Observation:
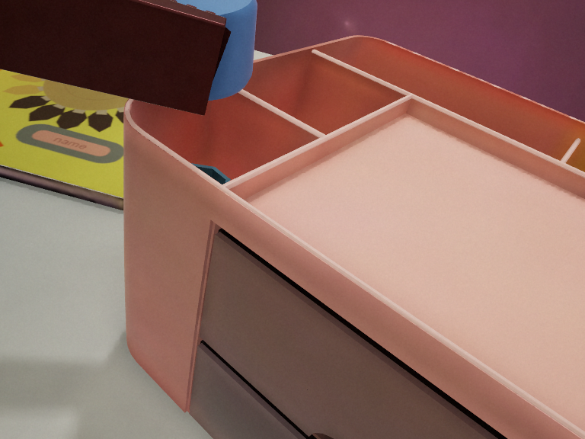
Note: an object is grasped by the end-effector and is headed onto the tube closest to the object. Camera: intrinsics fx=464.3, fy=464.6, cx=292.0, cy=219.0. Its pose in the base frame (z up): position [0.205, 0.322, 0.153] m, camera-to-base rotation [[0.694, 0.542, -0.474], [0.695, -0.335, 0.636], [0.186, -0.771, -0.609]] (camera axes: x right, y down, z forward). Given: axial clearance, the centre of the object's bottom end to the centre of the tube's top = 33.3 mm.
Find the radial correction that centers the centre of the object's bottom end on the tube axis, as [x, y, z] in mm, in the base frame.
[0.8, 0.0, 0.0]

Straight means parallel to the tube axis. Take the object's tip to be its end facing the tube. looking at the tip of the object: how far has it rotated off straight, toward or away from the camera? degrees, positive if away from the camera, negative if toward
+7°

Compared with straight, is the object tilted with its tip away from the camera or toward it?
It's tilted with its tip away from the camera.

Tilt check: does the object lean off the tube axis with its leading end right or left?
right

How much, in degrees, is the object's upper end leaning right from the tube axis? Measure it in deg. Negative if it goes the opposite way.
-7

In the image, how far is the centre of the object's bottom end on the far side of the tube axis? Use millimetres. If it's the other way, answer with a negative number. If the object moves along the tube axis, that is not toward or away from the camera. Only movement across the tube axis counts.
0.6

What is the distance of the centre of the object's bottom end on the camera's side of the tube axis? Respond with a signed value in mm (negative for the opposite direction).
-0.6

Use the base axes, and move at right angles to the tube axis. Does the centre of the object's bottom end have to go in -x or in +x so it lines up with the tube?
+x

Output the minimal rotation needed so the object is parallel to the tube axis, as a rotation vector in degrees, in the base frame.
[-10, -1, 0]

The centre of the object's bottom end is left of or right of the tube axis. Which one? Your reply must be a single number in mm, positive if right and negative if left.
-0.5

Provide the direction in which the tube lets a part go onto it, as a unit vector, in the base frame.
[0.00, 0.00, -1.00]

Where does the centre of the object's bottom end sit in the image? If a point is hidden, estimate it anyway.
(203, 76)

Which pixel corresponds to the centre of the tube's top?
(197, 181)

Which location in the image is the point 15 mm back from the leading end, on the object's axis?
(198, 18)

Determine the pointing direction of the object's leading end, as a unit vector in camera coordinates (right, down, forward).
[-0.07, 0.69, 0.72]

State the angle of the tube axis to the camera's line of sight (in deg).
55°

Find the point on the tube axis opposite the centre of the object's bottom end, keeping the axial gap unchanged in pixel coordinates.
(205, 77)

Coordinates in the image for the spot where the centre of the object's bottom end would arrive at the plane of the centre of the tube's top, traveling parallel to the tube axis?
(195, 180)

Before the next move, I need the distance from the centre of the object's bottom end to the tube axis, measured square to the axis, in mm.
0.8 mm
